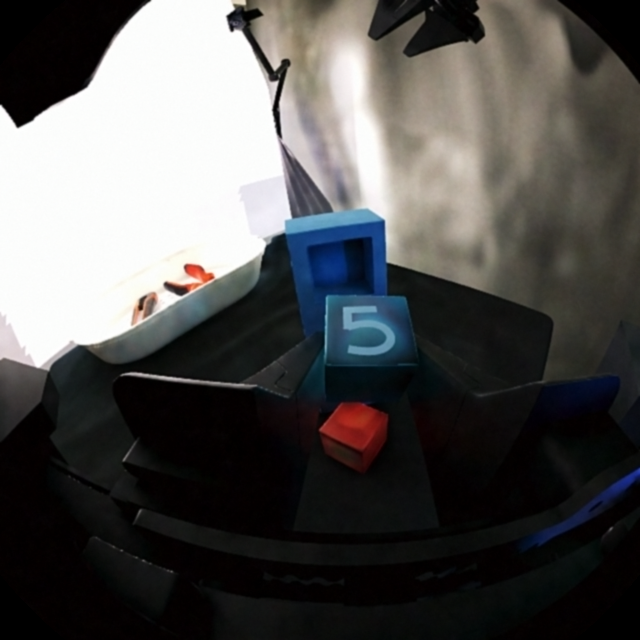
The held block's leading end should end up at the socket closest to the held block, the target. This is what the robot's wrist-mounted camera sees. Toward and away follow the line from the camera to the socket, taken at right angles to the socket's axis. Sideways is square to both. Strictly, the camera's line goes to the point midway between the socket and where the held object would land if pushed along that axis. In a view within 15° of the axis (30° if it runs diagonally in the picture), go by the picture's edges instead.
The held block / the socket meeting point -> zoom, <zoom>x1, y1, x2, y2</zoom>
<zoom>180, 170, 400, 390</zoom>
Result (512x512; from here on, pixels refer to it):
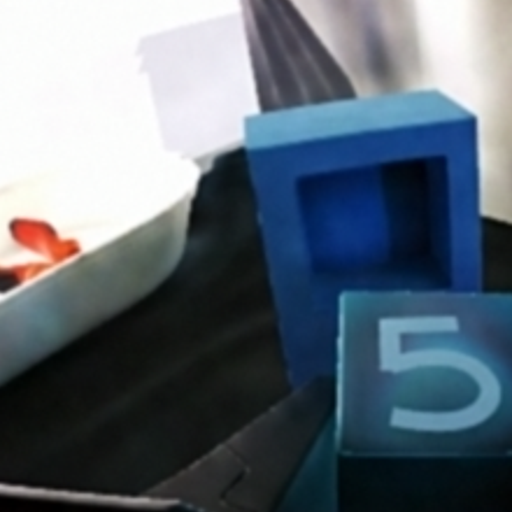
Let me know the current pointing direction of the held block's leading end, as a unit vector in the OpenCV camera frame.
[0.03, -0.77, 0.63]
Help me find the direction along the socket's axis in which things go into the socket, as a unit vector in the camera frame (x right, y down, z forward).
[-0.13, -0.55, 0.83]
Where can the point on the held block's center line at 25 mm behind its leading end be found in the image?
(435, 476)
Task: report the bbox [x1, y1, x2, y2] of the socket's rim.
[294, 154, 452, 311]
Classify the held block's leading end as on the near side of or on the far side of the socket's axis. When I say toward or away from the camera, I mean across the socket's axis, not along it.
far side
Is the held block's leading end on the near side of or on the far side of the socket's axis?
far side
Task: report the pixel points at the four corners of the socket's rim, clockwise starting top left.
(294, 176), (446, 154), (452, 287), (314, 311)
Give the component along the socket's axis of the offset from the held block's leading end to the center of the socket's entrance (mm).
36 mm
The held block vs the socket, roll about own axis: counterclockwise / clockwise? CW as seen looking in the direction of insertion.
clockwise
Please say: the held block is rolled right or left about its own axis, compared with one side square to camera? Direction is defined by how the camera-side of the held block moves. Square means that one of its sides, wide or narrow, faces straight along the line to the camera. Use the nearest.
right
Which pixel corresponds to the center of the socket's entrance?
(378, 234)
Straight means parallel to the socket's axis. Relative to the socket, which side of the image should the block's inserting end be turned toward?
Left
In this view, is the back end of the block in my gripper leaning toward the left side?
Yes
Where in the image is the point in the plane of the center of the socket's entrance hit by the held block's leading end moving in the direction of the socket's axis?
(384, 262)
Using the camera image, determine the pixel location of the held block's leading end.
(425, 349)
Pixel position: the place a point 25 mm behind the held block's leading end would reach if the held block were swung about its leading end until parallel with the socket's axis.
(468, 443)
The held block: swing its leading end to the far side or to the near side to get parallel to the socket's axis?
far side
